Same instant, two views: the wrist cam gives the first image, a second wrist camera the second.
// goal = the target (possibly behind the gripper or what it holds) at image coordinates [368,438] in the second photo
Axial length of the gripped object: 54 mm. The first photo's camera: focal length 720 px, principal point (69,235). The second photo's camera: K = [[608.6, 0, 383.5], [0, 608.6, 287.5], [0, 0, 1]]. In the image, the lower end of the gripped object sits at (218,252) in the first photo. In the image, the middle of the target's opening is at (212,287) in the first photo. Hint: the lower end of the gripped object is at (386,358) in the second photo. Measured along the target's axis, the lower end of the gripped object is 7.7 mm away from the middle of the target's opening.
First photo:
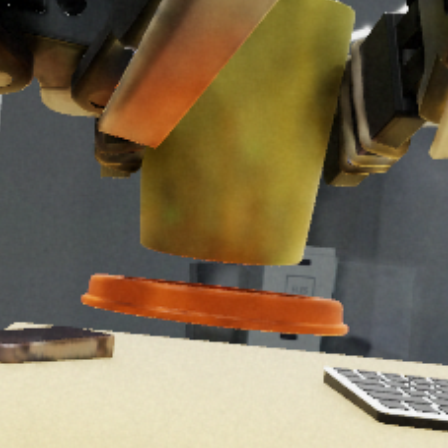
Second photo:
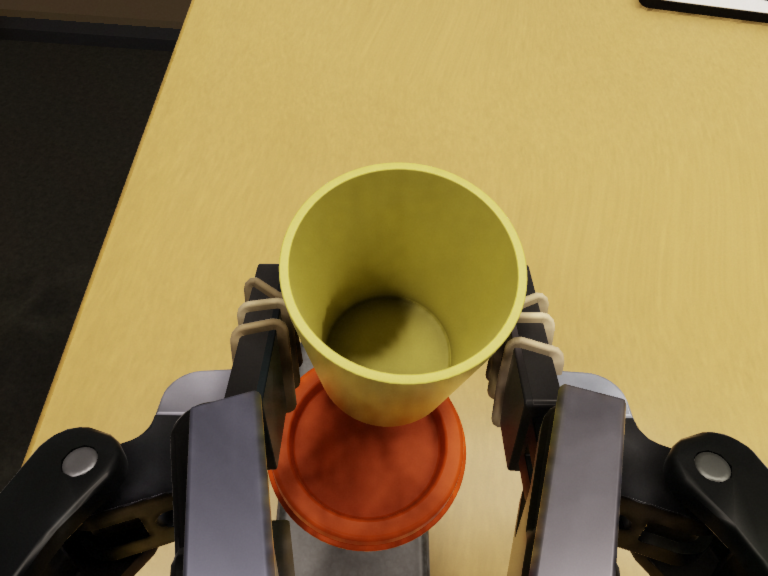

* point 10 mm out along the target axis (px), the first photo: (217,238)
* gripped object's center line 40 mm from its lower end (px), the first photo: (239,76)
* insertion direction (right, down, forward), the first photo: [-0.10, 0.99, -0.03]
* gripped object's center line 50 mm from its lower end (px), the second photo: (402,272)
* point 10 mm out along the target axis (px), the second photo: (369,424)
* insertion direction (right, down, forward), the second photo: [-0.06, 0.54, 0.84]
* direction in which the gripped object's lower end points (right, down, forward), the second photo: [-0.05, 0.42, 0.90]
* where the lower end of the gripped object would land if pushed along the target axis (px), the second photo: (385,370)
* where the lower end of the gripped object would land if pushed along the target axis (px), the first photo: (215,286)

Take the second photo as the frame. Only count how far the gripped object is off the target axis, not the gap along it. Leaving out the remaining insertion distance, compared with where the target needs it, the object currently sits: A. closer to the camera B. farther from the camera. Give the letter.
B

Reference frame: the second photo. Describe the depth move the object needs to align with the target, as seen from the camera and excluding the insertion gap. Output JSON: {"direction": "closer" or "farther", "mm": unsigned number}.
{"direction": "closer", "mm": 19.2}

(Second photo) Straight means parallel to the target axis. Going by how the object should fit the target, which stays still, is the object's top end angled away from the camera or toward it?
The top end is angled 7.8 degrees toward the camera.

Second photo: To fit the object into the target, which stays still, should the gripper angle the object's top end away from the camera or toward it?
Angle the top end 7.8 degrees away from the camera.
